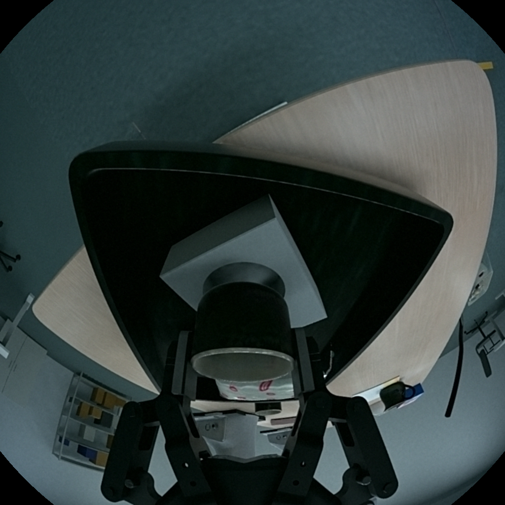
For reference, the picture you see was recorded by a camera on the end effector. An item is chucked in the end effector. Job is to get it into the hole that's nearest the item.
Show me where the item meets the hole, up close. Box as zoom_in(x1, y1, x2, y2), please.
zoom_in(160, 200, 380, 420)
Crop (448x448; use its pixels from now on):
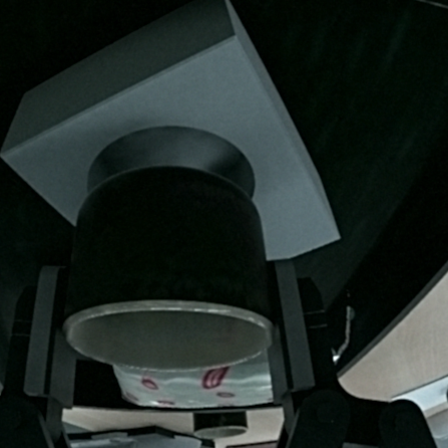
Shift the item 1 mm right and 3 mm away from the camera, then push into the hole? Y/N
No. Tilt the item's tail end 5.4 degrees towards the camera, pivoting on its leading end. Then make that move, and slide it straight in.
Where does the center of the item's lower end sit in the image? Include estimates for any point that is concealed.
(169, 213)
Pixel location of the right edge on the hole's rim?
(255, 189)
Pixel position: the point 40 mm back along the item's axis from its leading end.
(167, 333)
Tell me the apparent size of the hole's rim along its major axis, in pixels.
168 px
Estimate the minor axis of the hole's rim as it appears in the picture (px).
116 px
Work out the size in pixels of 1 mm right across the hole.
2.9
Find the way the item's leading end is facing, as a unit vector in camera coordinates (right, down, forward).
[-0.01, -0.67, 0.74]
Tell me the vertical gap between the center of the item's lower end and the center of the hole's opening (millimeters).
12 mm
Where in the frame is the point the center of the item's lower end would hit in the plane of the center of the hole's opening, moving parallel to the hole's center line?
(168, 186)
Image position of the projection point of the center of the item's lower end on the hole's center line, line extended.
(171, 219)
